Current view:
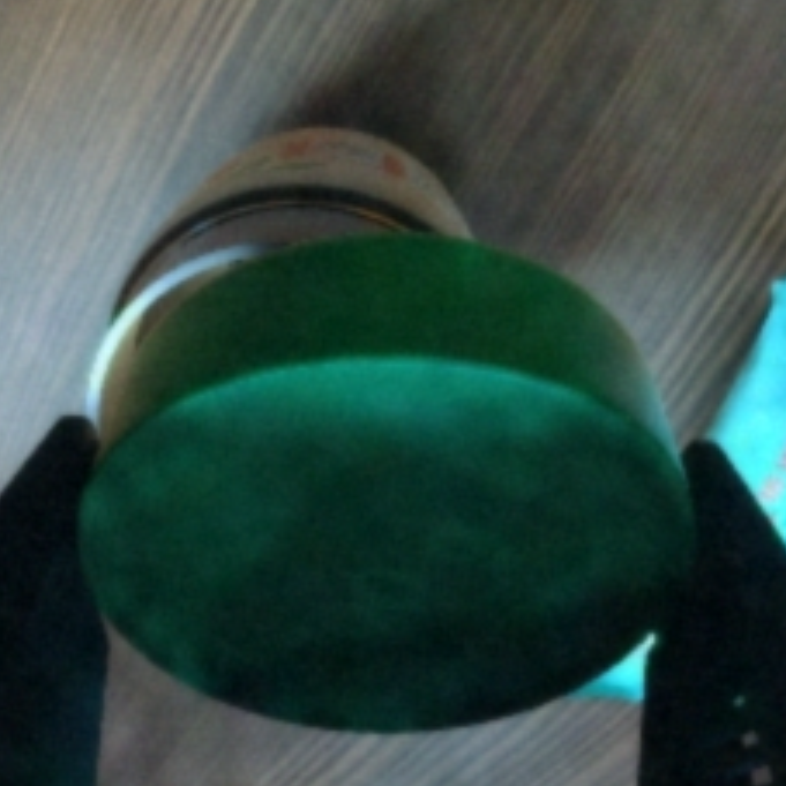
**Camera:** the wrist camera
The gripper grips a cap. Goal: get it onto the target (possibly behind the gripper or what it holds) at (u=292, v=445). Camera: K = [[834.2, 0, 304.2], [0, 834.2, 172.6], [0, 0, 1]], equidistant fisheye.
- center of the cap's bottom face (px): x=387, y=470
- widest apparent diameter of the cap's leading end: 542 px
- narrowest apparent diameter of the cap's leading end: 391 px
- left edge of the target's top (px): x=85, y=422
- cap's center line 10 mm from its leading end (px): x=386, y=531
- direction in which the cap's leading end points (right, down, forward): [0.09, -0.42, 0.90]
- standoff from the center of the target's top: 11.9 mm
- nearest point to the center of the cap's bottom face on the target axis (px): x=284, y=492
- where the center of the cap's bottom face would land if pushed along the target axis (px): x=386, y=424
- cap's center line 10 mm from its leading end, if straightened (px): x=388, y=516
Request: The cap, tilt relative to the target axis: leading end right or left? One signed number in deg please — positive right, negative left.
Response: 0
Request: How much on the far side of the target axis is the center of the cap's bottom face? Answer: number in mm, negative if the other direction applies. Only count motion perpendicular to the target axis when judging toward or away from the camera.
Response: -4.5
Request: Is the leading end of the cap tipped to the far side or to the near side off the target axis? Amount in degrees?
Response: 14° to the near side
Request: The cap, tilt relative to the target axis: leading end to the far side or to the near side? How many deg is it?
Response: 14° to the near side
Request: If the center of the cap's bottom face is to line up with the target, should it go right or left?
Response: left
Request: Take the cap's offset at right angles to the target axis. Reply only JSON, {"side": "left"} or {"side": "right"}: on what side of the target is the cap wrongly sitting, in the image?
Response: {"side": "right"}
